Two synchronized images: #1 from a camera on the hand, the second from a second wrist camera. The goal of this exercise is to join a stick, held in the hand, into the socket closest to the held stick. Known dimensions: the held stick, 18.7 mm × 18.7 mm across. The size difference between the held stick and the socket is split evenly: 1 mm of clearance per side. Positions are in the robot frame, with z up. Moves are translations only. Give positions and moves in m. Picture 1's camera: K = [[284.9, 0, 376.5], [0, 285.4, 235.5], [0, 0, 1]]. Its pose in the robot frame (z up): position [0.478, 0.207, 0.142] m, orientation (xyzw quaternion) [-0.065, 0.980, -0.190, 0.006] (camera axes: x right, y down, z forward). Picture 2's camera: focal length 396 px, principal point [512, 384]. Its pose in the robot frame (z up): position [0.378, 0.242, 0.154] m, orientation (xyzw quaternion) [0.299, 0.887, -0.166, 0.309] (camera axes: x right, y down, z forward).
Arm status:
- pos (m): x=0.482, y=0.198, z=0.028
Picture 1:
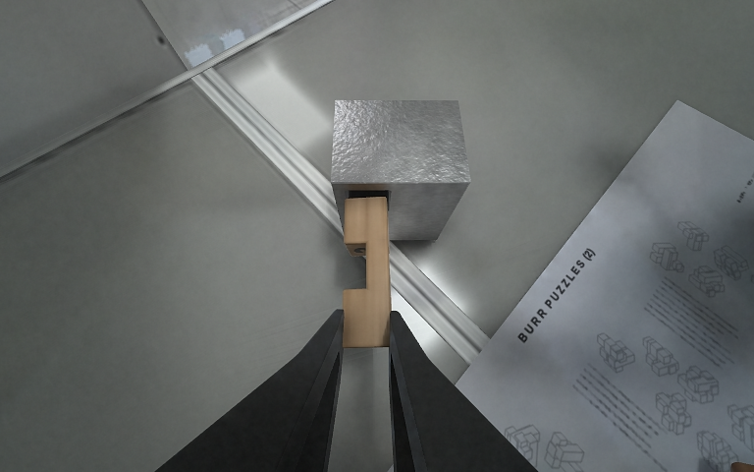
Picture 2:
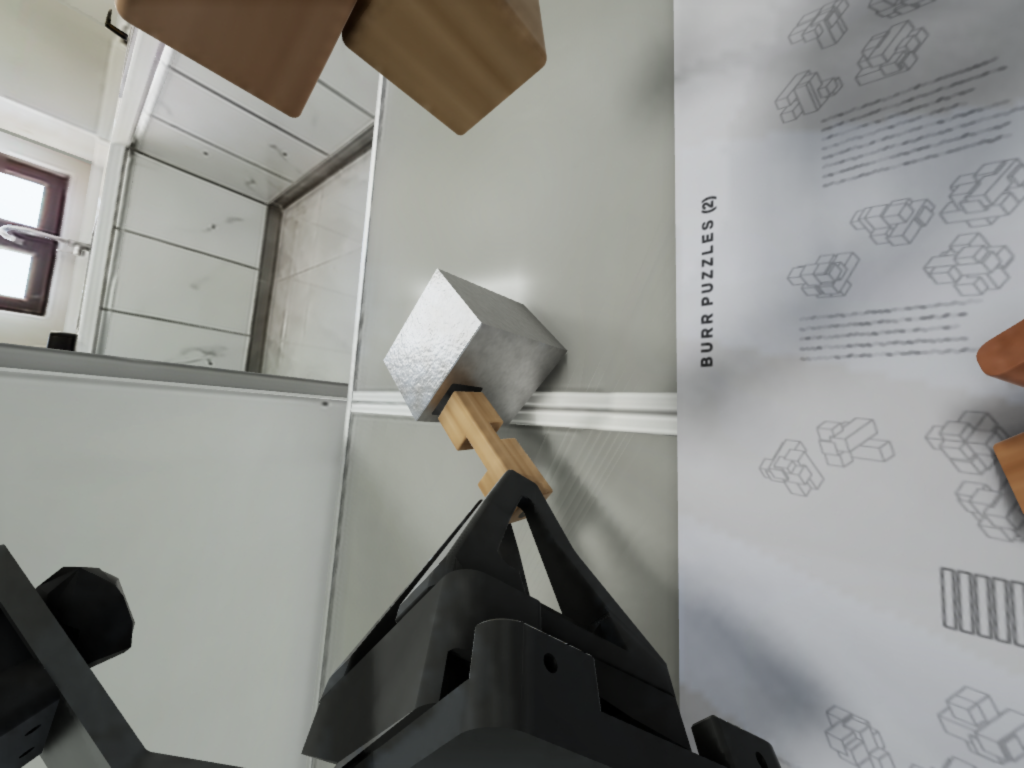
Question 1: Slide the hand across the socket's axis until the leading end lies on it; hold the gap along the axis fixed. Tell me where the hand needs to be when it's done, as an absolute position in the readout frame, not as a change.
x=0.482, y=0.198, z=0.028
